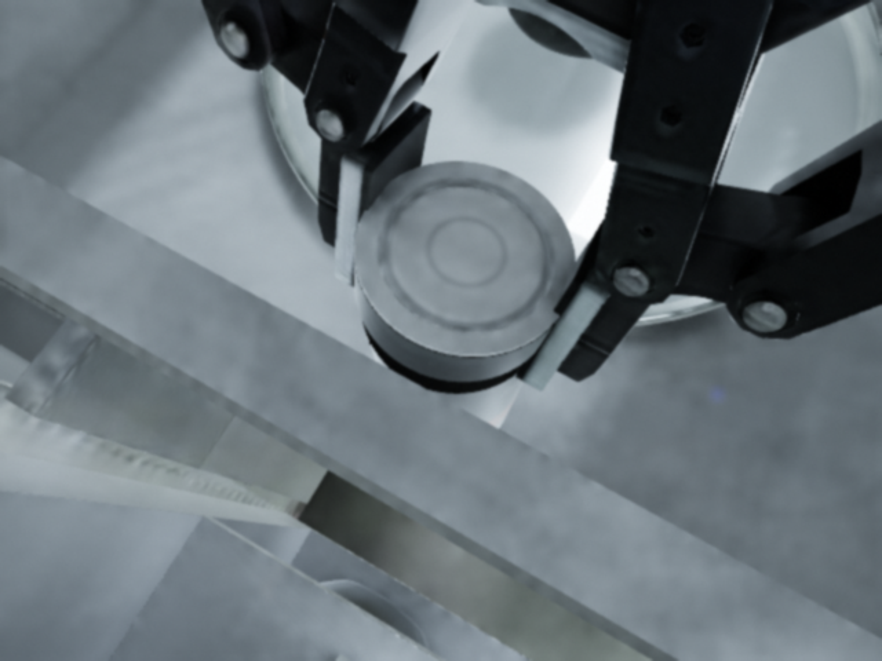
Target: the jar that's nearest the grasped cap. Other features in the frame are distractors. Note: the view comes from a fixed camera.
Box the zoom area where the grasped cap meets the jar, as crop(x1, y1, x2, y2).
crop(260, 30, 650, 420)
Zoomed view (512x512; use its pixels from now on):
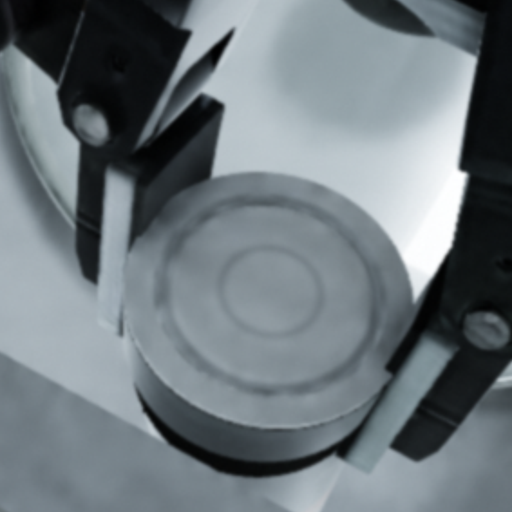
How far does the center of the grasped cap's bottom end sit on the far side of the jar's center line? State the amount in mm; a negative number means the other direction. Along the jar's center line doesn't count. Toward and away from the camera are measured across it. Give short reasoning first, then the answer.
Leading end at (258, 334), jar at (256, 353)
Gap along the axis ≈ 8.5 mm
Pushed straight on, it lands at (257, 355)
Its miss has a component of 1.2 px to the near side
Scale that way ≈ 5.81 px/mm
Offset = 1.2 / 5.81 = 0.2 mm
So: -0.2
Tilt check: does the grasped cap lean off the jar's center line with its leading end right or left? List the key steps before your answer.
Leading end at (258, 334)
10 mm back along its center line: (268, 300)
If it were straight, that would be at (260, 307)
The difference has a component of 7.4 px right
At about 7.14 px/mm, that's 7.4 / 7.14 = 1.0 mm
Its top leans asin(1.0 / 10) = 6° that way, so its leading end points left
So: left
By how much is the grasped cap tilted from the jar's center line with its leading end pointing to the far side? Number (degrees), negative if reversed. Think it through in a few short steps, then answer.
Leading end at (258, 334)
10 mm back along its center line: (268, 300)
If it were straight, that would be at (260, 307)
The difference has a component of 7.4 px to the far side
At about 6.52 px/mm, that's 7.4 / 6.52 = 1.1 mm
Its top leans asin(1.1 / 10) = 6° that way, so its leading end points to the near side
So: -6
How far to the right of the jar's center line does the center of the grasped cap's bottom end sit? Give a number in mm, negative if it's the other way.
+0.1
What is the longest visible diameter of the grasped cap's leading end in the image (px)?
268
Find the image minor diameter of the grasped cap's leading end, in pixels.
234
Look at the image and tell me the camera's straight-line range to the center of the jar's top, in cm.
13.6 cm
